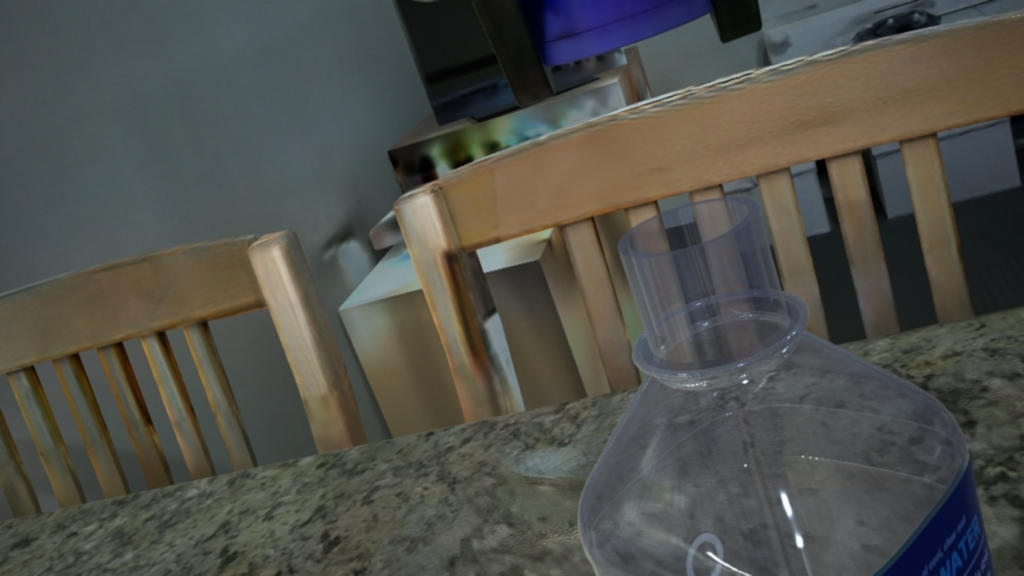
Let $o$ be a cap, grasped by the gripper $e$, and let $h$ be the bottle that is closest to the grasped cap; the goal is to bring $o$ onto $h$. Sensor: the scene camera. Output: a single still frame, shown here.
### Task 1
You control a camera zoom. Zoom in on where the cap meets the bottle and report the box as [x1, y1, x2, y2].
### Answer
[520, 0, 940, 420]
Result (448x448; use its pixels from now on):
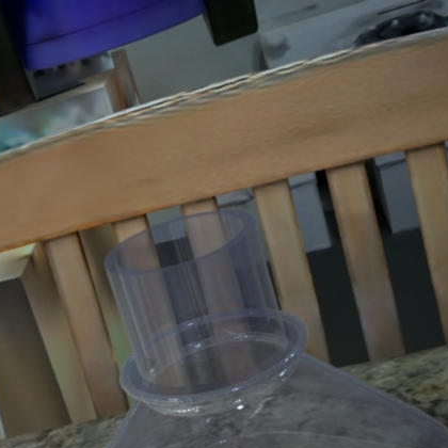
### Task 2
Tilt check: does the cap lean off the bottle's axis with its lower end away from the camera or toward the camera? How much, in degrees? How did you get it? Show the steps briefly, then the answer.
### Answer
If it were straight, the cap would be seen about 83° from end-on
It's seen about 85° from end-on
Its tail end leans 85 - 83 = 2° away from the camera, so its lower end points toward the camera
Answer: Toward, 2°
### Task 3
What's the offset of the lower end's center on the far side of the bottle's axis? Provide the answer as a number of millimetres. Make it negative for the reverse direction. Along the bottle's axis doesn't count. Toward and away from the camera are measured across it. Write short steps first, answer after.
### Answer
Lower end at (117, 38), bottle at (177, 241)
Gap along the axis ≈ 33.0 mm
Pushed straight on, it lands at (173, 224)
Its miss has a component of 17.2 px away from the camera
Scale that way ≈ 1.83 px/mm
Offset = 17.2 / 1.83 = 9.4 mm
Answer: +9.4
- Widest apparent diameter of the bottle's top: 157 px
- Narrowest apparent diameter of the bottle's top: 49 px
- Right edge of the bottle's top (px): (254, 217)
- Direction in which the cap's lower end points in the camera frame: [0.32, 0.90, 0.28]
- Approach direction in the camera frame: [0.33, 0.89, 0.32]
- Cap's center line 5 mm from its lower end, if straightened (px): (107, 7)
